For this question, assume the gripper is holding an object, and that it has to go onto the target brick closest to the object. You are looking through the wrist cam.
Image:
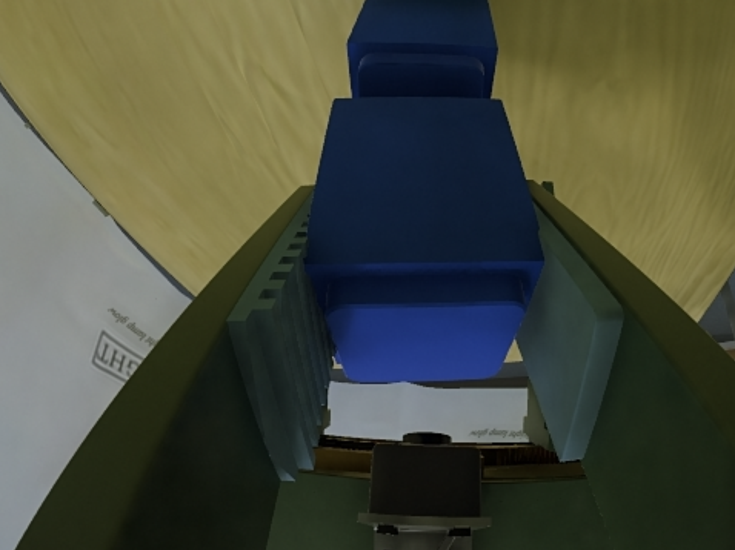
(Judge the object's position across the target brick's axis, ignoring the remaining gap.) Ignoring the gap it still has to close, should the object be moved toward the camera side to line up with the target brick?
Yes
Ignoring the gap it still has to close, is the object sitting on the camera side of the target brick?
No
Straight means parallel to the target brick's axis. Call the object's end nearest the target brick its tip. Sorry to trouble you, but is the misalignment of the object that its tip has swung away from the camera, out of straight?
Yes
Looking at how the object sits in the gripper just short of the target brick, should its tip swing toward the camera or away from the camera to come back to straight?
Its tip should swing 2° toward the camera.
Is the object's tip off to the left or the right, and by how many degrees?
The left, 4°
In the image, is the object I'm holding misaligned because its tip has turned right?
No
